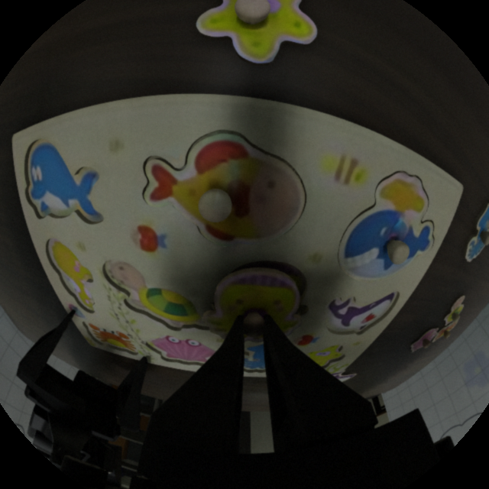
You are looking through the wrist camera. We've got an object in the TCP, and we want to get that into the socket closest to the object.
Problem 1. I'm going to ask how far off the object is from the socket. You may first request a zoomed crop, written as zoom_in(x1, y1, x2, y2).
zoom_in(90, 220, 320, 450)
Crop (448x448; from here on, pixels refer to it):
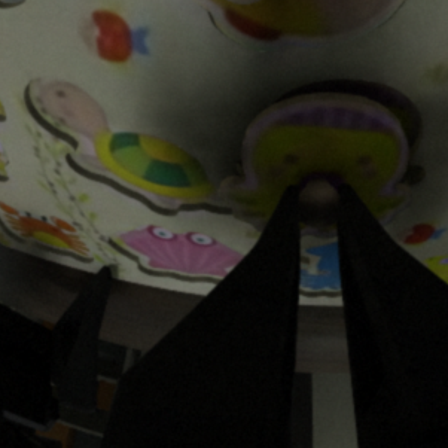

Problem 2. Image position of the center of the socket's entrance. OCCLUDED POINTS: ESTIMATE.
(337, 161)

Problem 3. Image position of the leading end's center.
(320, 178)

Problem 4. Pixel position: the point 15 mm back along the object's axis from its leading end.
(323, 216)

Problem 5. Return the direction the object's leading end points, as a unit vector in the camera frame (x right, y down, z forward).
[-0.01, -0.43, 0.90]

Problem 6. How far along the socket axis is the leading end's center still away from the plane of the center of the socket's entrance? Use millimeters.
6.0 mm

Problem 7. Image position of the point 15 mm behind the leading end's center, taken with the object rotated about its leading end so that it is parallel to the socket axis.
(322, 220)

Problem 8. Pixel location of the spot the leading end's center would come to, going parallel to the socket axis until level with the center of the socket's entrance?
(319, 163)

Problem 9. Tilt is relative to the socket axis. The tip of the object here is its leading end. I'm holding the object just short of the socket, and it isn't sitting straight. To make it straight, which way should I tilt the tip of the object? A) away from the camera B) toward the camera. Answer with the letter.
B

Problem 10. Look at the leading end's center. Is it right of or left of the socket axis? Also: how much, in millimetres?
left, 5.4 mm
